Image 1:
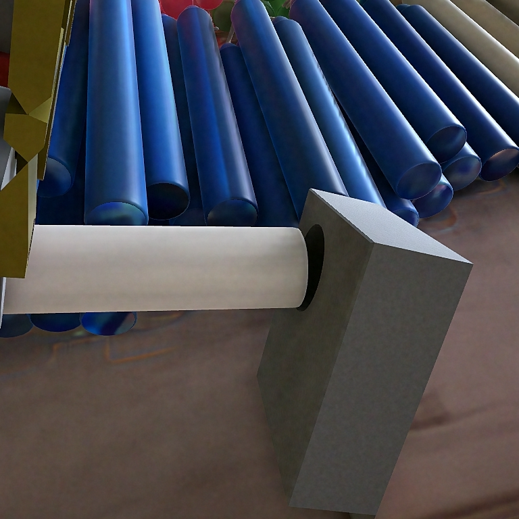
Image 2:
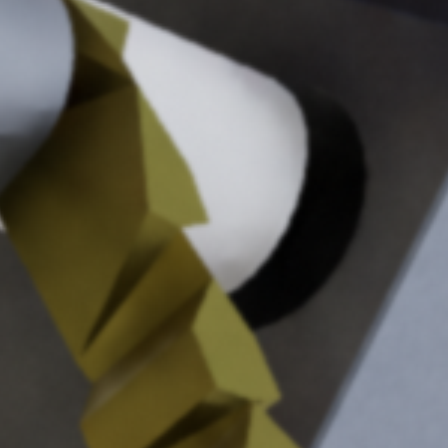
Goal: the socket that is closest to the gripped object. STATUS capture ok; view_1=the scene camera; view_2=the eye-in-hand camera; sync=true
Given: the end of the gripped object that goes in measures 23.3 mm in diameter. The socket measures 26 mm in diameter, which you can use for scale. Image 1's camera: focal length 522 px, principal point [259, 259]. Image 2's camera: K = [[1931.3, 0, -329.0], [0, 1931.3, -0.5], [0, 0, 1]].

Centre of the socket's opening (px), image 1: [307, 267]
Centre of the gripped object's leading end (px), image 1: [297, 267]
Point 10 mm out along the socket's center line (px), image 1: [275, 261]
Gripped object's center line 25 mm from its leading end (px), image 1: [212, 267]
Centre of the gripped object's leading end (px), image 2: [230, 191]
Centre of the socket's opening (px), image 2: [253, 204]
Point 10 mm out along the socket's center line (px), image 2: [183, 169]
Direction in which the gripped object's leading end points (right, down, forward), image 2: [0.89, 0.37, 0.28]
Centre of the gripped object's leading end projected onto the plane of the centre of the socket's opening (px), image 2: [249, 201]
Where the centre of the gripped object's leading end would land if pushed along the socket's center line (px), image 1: [307, 269]
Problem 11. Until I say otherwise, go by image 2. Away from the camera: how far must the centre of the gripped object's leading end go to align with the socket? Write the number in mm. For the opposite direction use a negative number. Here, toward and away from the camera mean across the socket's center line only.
-0.6
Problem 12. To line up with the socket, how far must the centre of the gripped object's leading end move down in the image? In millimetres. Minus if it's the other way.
0.1
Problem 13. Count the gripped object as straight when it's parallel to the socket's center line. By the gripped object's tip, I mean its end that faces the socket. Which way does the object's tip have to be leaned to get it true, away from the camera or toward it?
Away
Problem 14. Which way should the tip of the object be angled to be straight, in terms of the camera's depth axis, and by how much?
Away from the camera, 11°
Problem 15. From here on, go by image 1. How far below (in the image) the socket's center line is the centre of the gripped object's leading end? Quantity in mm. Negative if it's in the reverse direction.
0.5
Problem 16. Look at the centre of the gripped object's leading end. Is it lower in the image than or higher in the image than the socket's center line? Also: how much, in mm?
0.5 mm lower
